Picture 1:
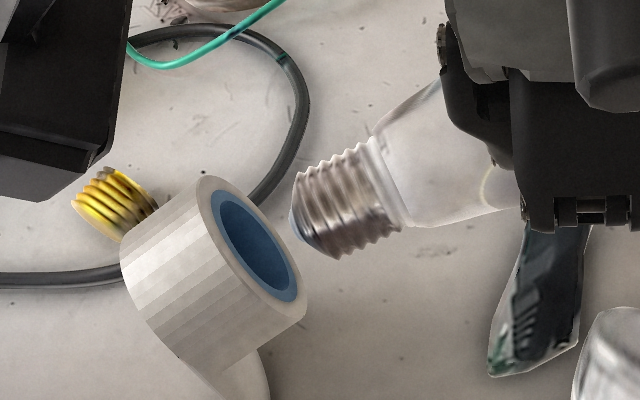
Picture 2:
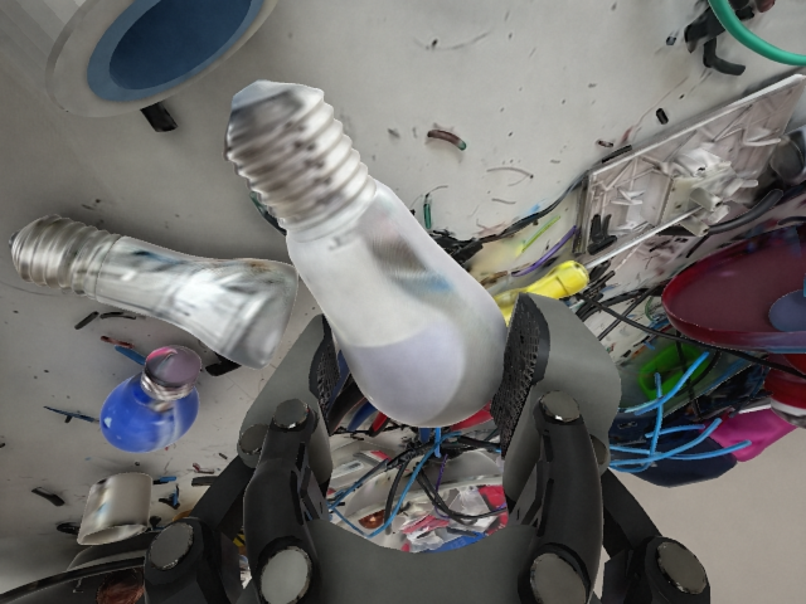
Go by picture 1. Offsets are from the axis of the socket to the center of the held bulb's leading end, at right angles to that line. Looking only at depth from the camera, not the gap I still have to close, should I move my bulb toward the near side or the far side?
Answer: Toward the near side.
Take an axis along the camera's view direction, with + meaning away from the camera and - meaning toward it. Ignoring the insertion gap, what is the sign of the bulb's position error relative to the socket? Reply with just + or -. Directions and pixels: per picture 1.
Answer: +
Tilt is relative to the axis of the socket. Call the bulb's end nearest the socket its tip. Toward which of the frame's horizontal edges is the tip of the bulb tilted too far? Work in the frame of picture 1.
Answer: Toward the top edge
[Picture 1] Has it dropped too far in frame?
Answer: Yes
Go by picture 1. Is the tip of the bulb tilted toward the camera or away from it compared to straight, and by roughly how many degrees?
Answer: Toward the camera, 7°
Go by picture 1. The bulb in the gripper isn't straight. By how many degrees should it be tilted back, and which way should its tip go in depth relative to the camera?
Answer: 7°, tip away from the camera
